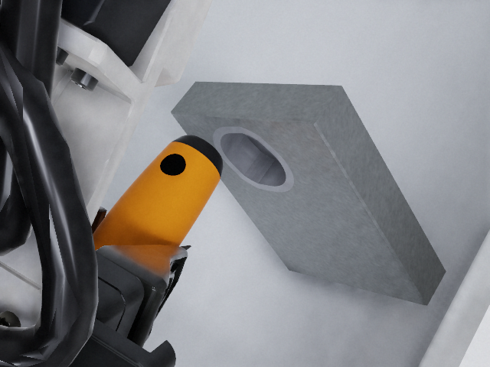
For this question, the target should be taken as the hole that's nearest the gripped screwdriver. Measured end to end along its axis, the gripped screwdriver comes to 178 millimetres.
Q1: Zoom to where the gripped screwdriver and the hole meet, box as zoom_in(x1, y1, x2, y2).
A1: zoom_in(90, 50, 340, 300)
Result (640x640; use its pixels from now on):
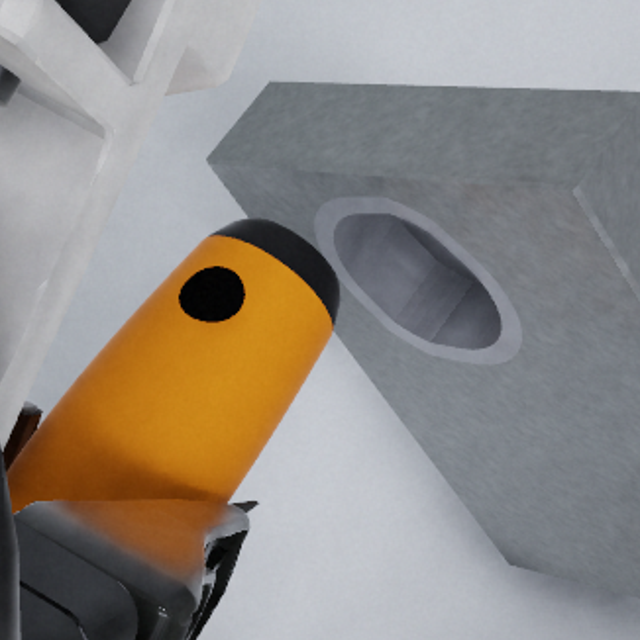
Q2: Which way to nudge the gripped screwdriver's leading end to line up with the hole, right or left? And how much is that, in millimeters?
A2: right, 17 mm
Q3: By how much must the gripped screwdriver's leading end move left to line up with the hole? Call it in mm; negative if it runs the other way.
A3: -17
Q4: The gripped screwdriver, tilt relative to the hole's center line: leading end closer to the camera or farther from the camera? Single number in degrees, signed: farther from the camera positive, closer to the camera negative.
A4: 0
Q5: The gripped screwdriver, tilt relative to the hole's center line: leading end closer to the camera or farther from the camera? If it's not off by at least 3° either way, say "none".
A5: none
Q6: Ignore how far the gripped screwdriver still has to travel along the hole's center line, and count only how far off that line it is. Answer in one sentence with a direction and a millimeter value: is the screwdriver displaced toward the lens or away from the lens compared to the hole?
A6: It is displaced 5 mm toward the lens.
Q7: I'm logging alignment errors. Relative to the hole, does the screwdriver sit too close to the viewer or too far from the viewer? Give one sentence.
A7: It sits too close to the viewer.
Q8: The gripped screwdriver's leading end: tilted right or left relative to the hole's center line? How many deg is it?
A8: left, 1°
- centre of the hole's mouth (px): (416, 283)
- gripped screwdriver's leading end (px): (289, 258)
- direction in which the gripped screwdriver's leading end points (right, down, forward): [0.52, -0.75, 0.41]
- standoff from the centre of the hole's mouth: 11 mm
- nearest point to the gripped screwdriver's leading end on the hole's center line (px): (375, 338)
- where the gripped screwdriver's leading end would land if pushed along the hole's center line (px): (332, 202)
